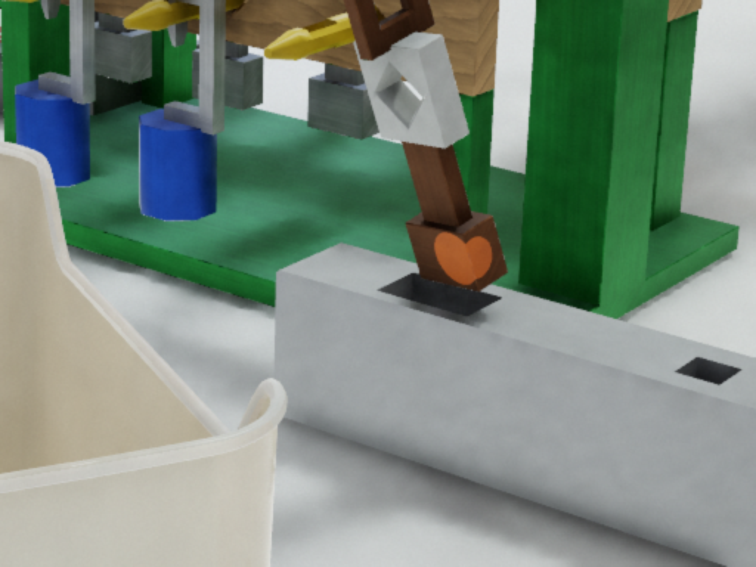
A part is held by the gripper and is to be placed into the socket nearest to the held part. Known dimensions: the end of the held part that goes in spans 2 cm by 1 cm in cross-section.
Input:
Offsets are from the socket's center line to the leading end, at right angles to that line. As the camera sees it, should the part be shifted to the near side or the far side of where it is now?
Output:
the far side
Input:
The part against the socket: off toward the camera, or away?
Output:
toward the camera
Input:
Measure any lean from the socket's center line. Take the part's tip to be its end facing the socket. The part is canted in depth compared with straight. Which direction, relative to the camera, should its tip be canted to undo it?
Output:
Toward the camera
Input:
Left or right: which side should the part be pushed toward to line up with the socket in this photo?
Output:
left
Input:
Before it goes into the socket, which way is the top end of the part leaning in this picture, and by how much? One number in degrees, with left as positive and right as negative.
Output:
17.1°
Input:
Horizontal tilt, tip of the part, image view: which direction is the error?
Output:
Right
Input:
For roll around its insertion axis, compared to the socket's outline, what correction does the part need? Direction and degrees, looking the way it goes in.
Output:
Counterclockwise 13.0°
